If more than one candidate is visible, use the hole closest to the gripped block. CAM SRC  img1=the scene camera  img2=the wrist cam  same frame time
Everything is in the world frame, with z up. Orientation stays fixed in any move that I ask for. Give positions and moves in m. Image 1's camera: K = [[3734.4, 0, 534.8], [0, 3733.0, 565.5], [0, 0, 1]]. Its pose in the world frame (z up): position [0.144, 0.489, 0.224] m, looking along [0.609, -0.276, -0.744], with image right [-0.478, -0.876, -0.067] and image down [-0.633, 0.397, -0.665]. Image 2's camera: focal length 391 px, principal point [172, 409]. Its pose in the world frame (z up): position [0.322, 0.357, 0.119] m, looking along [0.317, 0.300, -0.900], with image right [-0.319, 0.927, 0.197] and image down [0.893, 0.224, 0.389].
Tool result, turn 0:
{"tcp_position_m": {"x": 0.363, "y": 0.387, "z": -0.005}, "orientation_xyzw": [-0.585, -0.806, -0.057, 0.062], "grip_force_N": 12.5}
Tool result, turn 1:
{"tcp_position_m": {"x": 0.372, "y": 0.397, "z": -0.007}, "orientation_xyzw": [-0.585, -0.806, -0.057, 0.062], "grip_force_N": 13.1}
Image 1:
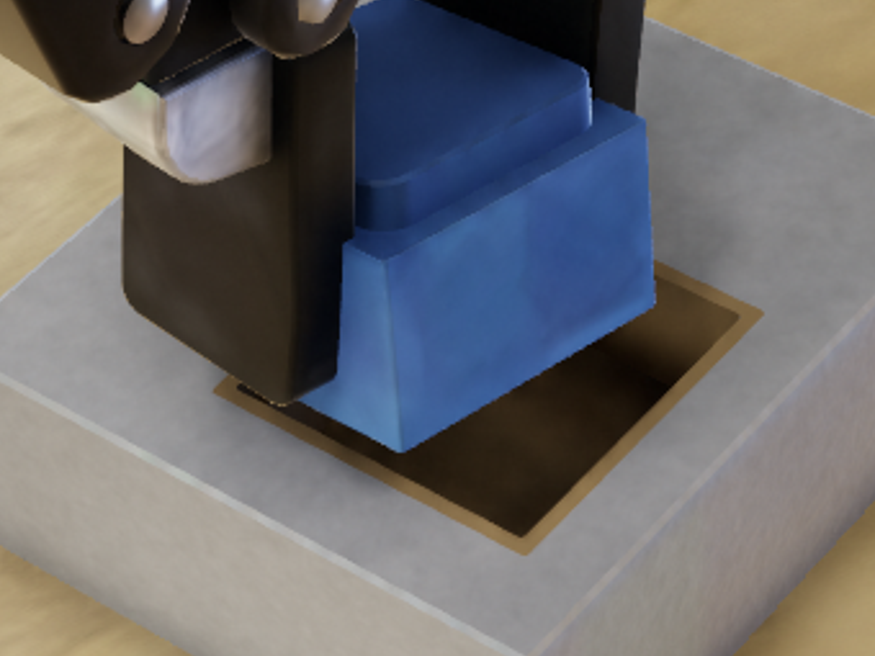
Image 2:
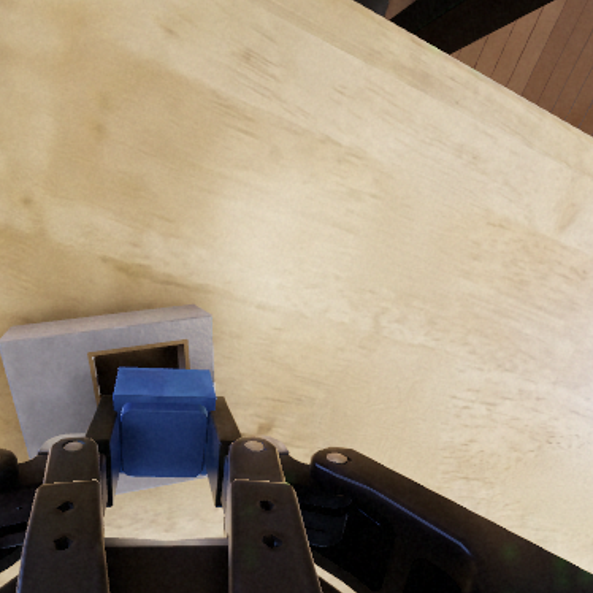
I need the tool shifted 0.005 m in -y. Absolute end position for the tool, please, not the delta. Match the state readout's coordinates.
{"x": 0.372, "y": 0.392, "z": -0.007}
